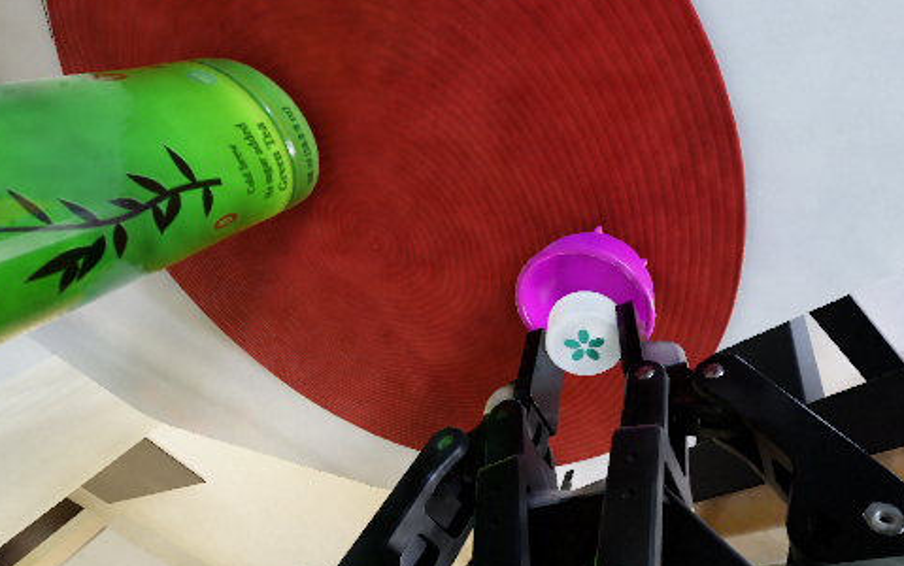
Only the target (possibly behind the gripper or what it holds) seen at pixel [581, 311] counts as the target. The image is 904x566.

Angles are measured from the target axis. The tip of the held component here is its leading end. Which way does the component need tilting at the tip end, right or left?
Right

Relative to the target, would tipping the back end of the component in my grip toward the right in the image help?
No

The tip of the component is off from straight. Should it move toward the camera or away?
toward

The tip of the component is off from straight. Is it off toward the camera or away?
away

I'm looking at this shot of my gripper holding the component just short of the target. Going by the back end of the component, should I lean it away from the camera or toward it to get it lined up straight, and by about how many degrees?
Away from the camera, 7°

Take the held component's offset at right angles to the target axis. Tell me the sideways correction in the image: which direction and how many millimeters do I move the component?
Left, 3.1 mm

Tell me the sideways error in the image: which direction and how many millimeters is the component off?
Right, 3.1 mm

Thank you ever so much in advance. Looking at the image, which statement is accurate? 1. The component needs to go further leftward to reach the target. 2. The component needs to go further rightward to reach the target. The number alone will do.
1
